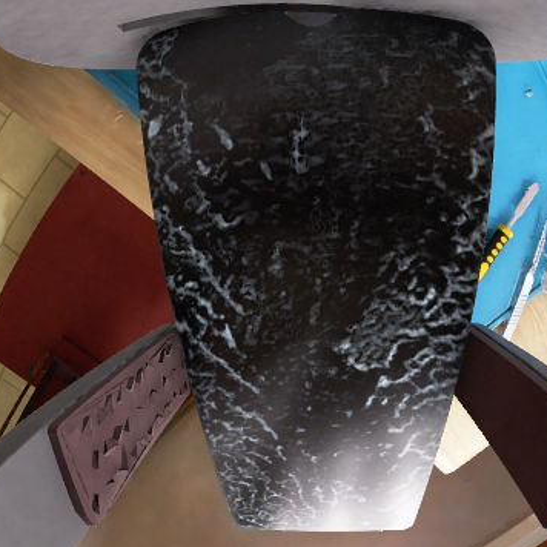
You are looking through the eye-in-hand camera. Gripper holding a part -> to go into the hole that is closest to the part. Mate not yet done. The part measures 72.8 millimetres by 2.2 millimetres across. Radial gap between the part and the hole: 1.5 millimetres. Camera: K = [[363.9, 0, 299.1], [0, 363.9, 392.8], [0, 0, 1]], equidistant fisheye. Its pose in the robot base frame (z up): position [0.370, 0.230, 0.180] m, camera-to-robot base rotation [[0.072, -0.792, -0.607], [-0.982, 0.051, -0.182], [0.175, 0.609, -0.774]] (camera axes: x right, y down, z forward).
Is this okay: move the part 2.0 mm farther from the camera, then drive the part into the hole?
No. Roll the part 13° clockwise, as seen from its rear end. Then make that move, and slide it straight in.
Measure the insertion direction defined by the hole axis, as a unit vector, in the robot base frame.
[0.99, 0.11, 0.00]
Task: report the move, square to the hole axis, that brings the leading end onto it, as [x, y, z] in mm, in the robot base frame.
[0.1, -0.7, -1.9]
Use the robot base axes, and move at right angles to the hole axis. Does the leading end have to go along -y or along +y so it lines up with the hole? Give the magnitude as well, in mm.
-y, 0.7 mm
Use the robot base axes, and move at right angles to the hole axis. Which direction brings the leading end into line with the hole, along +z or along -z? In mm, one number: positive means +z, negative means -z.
-1.9
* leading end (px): (313, 9)
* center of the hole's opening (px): (314, 8)
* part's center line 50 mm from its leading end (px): (321, 234)
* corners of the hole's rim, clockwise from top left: (116, 25), (483, 35), (471, 39), (123, 32)
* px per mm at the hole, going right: 5.1
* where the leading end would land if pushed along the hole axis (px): (312, 5)
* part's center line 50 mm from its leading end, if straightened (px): (320, 234)
